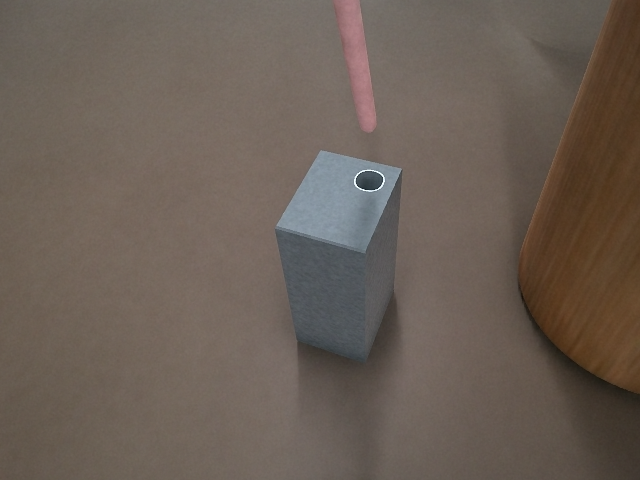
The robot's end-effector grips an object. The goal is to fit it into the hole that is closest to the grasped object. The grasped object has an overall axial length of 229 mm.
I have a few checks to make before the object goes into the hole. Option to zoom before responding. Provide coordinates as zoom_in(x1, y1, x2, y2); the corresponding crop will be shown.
zoom_in(240, 0, 450, 210)
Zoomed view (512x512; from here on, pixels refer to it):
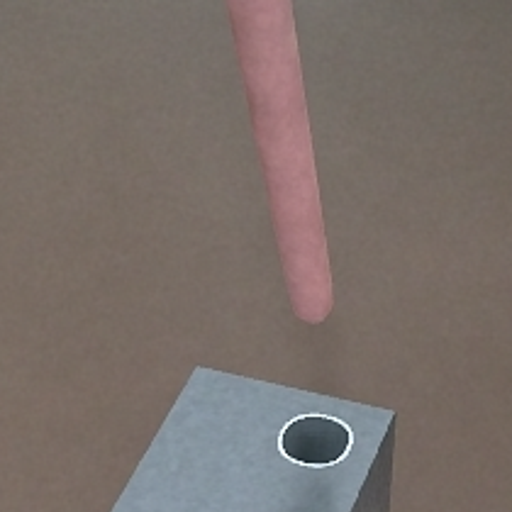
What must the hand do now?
Swing the object's top 8 degrees right and 5 degrees farther from the camera, pivoting on its leading end. Then guide it straight in.
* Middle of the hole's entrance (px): [315, 439]
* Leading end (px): [315, 317]
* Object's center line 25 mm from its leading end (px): [276, 104]
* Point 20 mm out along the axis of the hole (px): [316, 294]
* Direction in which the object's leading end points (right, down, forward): [0.20, 0.55, 0.81]
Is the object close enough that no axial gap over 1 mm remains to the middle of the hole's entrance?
No
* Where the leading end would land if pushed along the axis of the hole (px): [314, 440]
